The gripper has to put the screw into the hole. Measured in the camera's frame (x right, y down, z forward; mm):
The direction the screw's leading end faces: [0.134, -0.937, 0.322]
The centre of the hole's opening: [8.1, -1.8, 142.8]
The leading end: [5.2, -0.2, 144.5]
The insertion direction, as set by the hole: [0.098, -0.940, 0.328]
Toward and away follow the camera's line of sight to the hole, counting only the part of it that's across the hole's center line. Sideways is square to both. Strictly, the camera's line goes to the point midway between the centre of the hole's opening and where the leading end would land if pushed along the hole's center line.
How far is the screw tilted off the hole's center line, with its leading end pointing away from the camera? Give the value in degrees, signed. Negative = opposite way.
0
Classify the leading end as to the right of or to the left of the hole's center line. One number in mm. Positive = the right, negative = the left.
-2.7
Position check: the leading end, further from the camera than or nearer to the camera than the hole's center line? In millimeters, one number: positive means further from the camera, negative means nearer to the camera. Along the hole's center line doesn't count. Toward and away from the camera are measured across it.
2.1
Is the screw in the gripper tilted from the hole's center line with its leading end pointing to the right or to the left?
Right
